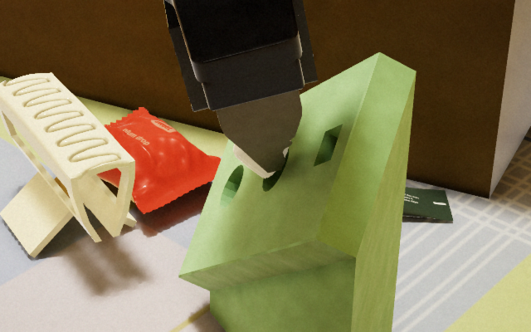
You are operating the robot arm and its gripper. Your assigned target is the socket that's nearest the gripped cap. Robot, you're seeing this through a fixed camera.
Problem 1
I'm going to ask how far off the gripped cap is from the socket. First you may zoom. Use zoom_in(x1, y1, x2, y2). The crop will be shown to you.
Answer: zoom_in(210, 90, 330, 210)
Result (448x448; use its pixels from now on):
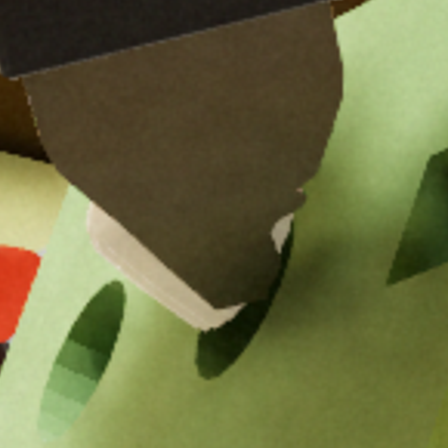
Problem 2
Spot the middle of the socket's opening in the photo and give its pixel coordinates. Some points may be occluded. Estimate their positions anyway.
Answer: (244, 291)
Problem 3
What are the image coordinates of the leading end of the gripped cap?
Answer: (242, 256)
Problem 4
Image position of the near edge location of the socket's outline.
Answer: (271, 304)
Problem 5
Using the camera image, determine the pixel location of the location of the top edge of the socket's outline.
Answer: (286, 203)
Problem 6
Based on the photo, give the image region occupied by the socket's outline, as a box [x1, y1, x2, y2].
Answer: [195, 203, 294, 379]
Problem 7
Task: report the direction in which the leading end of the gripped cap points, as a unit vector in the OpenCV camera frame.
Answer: [0.80, 0.49, 0.35]
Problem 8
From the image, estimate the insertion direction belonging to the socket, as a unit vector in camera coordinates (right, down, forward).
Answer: [0.86, 0.41, 0.30]
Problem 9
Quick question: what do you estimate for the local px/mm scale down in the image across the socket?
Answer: 11.1
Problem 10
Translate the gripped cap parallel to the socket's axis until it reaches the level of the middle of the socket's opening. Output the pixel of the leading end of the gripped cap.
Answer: (254, 261)
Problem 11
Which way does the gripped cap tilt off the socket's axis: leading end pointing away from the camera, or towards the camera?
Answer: Away
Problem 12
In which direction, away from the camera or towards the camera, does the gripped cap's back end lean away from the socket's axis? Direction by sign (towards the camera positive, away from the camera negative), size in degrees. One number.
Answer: 3
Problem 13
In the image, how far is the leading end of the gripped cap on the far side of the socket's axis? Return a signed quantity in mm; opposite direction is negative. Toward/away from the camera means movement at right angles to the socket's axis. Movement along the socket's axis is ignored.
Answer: 1
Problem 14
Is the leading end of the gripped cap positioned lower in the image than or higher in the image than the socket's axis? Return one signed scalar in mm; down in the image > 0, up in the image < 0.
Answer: -3
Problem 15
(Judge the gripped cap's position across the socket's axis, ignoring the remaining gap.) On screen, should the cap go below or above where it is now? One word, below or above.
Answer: below
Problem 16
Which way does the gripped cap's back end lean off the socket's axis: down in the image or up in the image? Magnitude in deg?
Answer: Up, 6°
